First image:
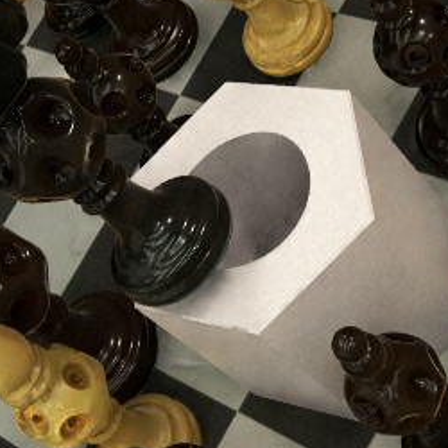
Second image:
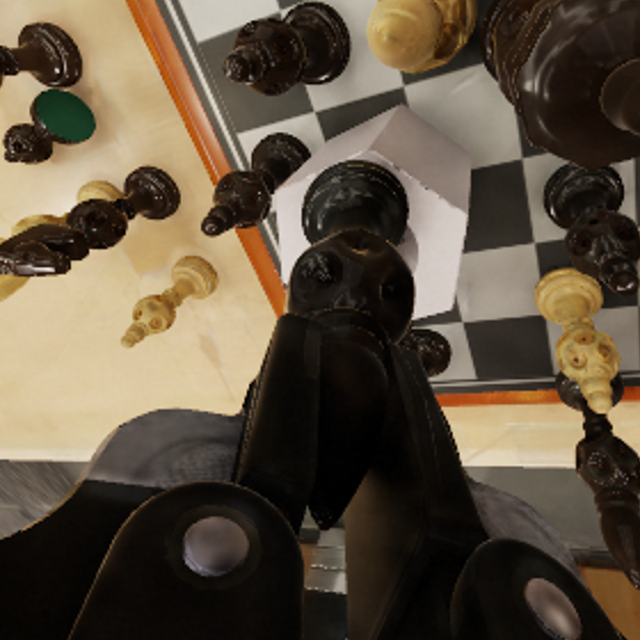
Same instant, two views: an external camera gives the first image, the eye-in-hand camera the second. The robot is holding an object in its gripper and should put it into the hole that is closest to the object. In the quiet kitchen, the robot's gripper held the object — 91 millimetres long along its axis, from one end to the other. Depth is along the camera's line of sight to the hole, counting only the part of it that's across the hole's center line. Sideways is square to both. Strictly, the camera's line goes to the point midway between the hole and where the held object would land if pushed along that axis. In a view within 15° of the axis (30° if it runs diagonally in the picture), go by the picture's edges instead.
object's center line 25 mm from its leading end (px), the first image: x=107, y=192
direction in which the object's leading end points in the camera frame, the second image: [0.01, -0.47, 0.89]
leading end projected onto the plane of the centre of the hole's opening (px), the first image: x=191, y=257
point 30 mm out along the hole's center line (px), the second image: x=340, y=308
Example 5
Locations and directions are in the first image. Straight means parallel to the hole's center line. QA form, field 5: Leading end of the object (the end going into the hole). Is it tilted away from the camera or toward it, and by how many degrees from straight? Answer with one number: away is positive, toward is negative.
-12°
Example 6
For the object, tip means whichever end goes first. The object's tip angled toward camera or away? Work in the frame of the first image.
toward
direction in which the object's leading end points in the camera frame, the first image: [0.66, 0.52, 0.54]
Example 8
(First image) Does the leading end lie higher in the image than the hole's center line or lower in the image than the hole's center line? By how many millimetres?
17.7 mm lower
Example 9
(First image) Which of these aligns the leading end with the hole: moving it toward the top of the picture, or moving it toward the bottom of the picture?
up
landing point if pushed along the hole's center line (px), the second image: x=360, y=203
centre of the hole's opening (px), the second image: x=365, y=252
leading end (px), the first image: x=180, y=249
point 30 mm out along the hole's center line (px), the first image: x=172, y=136
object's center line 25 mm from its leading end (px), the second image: x=353, y=249
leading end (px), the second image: x=356, y=209
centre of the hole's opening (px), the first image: x=239, y=198
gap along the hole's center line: 4.9 mm
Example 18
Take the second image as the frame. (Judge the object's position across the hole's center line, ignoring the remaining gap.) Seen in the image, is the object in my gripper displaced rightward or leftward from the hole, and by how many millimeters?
Leftward, 8.5 mm
